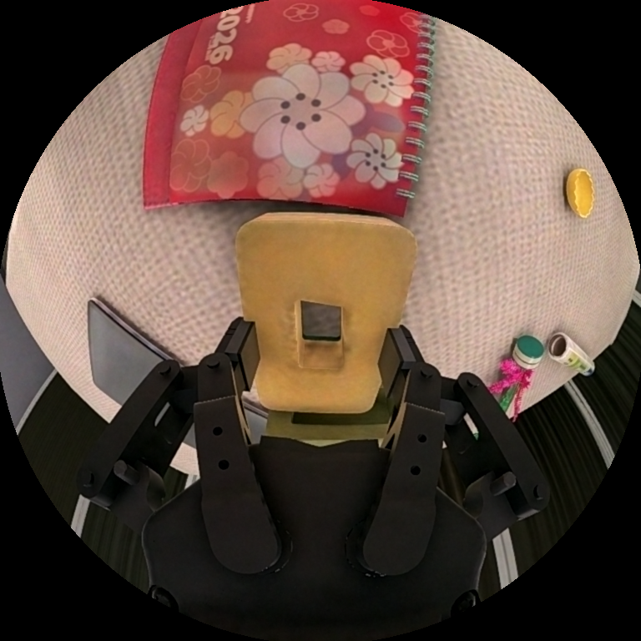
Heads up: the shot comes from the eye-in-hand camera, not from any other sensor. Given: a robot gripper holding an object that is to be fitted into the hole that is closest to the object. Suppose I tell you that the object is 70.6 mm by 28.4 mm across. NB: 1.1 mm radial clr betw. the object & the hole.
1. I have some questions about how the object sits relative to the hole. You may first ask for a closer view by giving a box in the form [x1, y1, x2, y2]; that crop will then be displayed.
[210, 180, 510, 480]
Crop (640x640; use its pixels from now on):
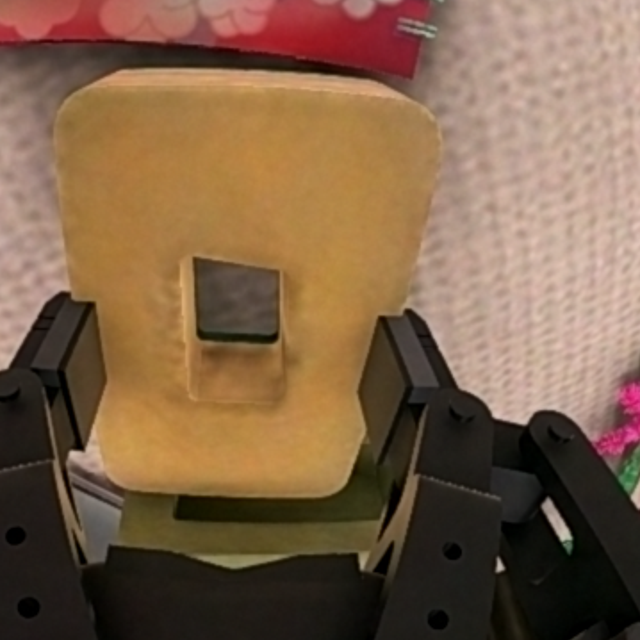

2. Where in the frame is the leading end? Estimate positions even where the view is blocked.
(226, 461)

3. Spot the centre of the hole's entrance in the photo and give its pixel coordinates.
(292, 481)

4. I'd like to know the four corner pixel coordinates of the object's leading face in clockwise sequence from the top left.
(135, 422), (319, 430), (329, 499), (120, 491)

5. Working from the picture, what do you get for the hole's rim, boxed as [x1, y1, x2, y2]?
[172, 439, 411, 520]

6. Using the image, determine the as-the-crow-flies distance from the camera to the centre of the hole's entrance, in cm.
15.3 cm

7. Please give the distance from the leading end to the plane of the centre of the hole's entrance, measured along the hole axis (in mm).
1.0 mm

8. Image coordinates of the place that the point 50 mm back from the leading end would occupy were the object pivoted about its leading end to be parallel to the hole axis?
(239, 339)

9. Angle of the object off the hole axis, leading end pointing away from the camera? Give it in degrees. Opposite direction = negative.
-0.4

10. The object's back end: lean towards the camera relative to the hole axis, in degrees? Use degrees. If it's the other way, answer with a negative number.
-0.4

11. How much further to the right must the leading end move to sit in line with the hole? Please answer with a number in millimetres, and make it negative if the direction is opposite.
21.7

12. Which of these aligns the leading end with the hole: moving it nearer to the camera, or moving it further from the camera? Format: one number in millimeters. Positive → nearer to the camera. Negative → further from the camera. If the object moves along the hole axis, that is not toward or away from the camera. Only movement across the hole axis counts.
2.3

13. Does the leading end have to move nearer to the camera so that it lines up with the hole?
yes

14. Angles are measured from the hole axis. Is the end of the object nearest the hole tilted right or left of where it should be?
right

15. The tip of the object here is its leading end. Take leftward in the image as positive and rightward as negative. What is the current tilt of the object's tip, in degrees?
-1.8°

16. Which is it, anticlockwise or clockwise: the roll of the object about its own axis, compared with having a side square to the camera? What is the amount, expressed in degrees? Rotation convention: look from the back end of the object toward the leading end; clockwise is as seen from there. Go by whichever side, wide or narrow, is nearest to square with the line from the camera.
anticlockwise, 1.0°

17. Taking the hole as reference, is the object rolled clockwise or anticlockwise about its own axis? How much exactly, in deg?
clockwise, 1.4°

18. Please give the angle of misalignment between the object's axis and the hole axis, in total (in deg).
1.9°
